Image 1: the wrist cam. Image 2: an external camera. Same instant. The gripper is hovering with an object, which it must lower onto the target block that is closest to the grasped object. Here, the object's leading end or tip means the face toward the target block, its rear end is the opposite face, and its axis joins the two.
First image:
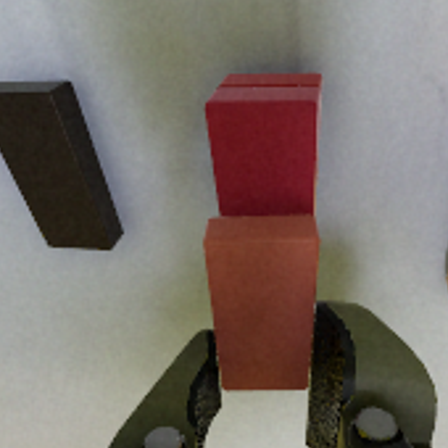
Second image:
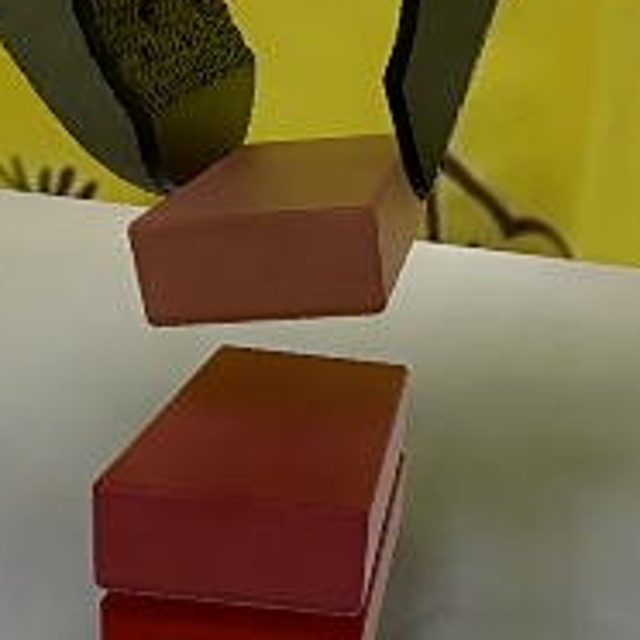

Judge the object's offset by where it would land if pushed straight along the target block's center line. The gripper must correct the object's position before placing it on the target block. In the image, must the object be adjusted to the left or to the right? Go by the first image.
To the left
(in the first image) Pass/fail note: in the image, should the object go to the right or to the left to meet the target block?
To the left
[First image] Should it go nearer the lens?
Yes
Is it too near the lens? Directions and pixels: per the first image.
No
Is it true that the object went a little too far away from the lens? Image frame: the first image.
Yes
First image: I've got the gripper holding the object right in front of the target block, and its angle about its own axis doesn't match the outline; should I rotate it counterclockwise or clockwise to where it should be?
Rotate it 2° counterclockwise.
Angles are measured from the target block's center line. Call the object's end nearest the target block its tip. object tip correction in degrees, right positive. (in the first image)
9
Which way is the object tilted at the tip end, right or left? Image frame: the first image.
Left
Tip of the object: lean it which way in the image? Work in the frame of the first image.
Right
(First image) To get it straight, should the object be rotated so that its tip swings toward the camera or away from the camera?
Toward the camera
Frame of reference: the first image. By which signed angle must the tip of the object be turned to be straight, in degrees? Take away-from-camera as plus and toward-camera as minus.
-7°
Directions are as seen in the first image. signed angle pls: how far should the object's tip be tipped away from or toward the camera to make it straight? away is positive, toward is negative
-7°
